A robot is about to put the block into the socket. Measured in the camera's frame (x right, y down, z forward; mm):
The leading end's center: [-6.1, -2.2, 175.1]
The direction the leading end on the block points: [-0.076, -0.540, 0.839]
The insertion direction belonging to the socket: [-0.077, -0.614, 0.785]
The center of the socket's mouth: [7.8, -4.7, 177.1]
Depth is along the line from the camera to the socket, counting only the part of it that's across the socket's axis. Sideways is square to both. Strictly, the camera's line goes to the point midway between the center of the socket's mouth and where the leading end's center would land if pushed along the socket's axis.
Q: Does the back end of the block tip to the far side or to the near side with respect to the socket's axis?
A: near side

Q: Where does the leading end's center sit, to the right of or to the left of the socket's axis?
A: left

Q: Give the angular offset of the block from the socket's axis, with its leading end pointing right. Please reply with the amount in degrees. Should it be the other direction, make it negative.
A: -1
